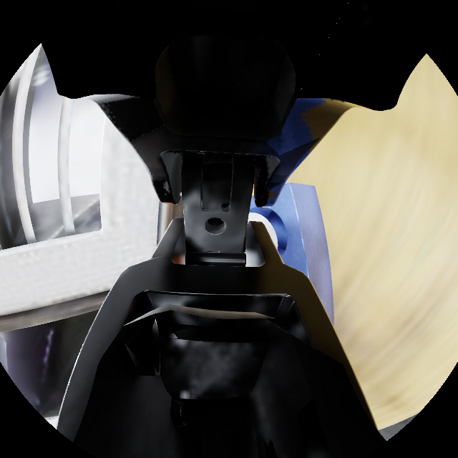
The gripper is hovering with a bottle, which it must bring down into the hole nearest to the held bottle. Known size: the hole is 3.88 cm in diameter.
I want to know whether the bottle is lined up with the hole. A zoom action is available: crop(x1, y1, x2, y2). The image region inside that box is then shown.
crop(210, 200, 320, 310)
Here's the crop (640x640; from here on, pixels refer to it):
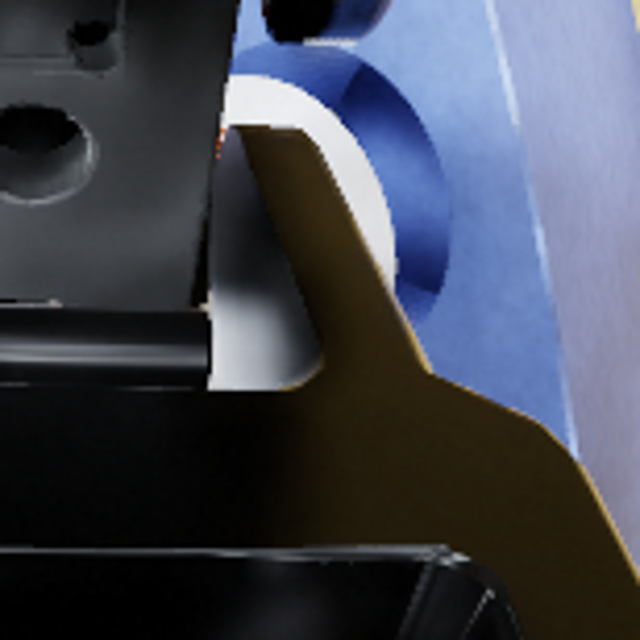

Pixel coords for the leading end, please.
(263, 240)

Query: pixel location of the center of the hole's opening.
(299, 211)

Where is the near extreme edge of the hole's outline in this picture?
(440, 162)

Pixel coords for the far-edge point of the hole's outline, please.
(182, 249)

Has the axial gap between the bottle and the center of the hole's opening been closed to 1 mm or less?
no

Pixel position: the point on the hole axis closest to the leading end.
(245, 227)

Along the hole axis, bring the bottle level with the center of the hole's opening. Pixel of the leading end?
(316, 222)

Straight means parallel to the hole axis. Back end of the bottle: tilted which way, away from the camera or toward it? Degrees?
Away from the camera, 4°

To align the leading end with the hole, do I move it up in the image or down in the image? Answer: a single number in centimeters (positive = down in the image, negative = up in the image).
-0.18

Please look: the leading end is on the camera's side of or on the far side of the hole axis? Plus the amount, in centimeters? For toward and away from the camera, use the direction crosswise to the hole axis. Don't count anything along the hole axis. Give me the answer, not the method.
camera's side, 0.18 cm
